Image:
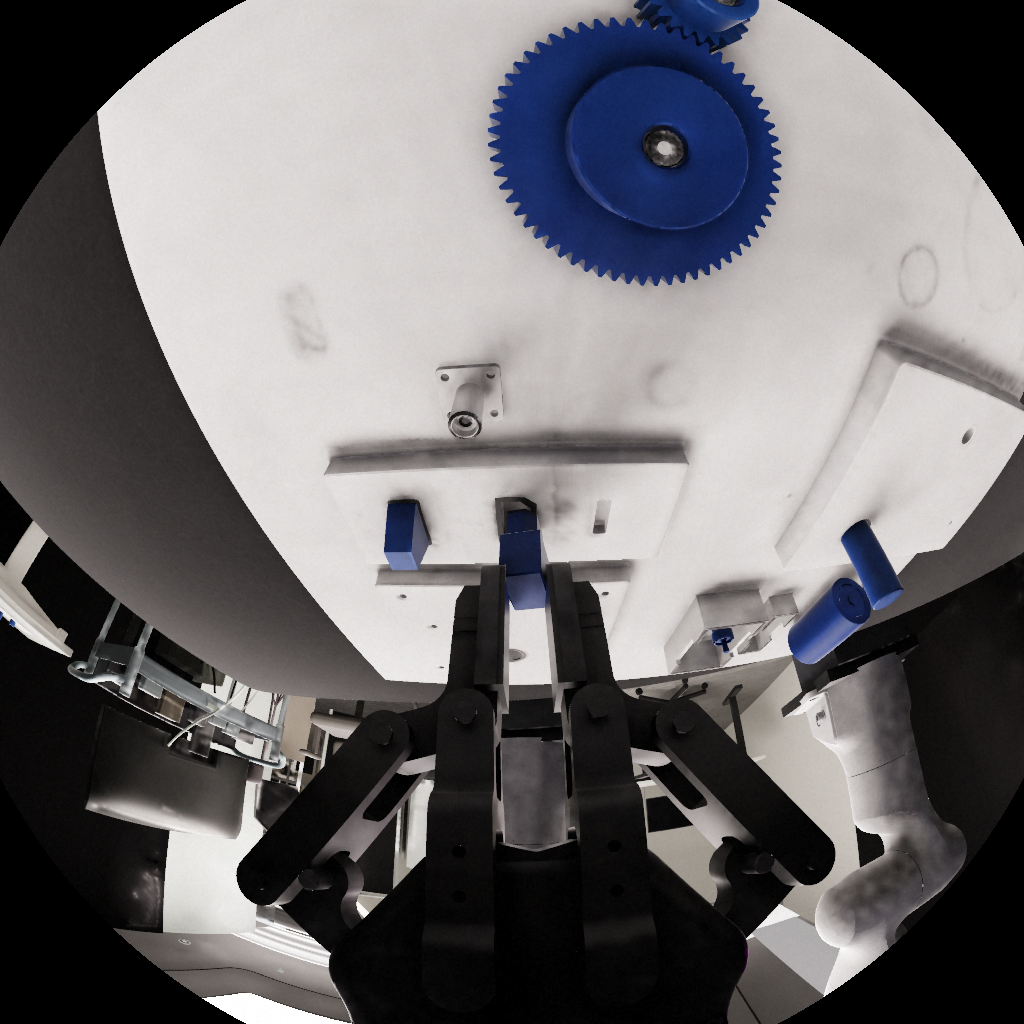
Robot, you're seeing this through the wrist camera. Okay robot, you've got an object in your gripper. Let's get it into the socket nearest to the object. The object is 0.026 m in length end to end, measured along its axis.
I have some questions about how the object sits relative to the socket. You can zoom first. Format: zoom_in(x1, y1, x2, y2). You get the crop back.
zoom_in(450, 480, 590, 620)
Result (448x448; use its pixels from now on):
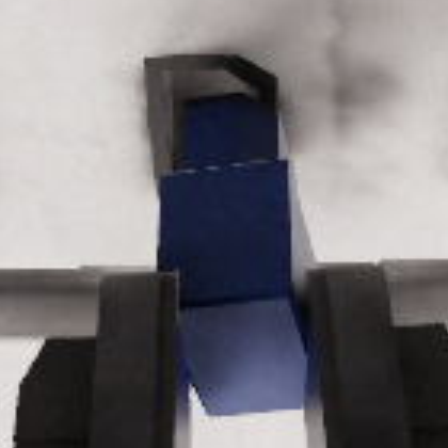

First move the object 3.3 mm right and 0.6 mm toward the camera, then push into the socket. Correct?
No. That move goes the wrong way. Move the object 3.3 mm left and 0.6 mm toward the camera. Then push it straight in.

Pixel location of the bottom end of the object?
[245, 148]

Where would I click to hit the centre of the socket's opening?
[213, 130]

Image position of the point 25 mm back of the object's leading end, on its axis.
[246, 356]

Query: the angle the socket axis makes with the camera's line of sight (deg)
48 deg

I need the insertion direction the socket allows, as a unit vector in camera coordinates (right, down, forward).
[0.01, -0.73, 0.68]

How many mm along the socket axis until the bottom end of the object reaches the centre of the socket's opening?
2.1 mm

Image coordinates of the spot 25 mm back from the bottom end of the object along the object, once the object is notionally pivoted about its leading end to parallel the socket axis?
[248, 355]

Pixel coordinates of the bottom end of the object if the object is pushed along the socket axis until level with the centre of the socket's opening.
[244, 133]
